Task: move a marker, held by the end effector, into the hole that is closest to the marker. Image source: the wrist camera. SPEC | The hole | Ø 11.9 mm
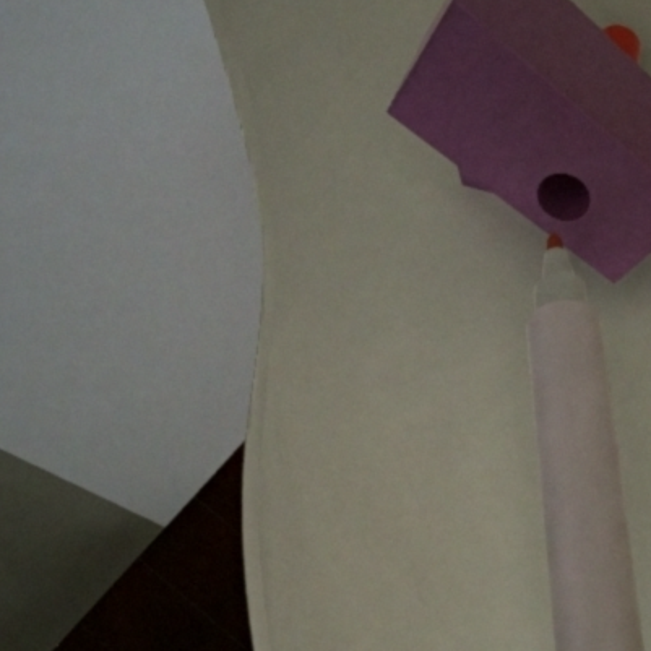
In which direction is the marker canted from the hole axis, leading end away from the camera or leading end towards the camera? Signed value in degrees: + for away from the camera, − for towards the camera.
-4

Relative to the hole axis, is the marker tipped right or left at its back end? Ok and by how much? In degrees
16° right

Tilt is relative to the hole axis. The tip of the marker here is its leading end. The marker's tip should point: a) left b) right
b

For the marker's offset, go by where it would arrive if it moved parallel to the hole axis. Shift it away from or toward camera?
Away
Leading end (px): (553, 234)
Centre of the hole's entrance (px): (563, 197)
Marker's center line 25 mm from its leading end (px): (564, 330)
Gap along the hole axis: 13 mm
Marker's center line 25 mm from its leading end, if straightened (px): (531, 318)
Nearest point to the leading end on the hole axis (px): (553, 236)
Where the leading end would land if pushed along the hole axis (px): (563, 195)
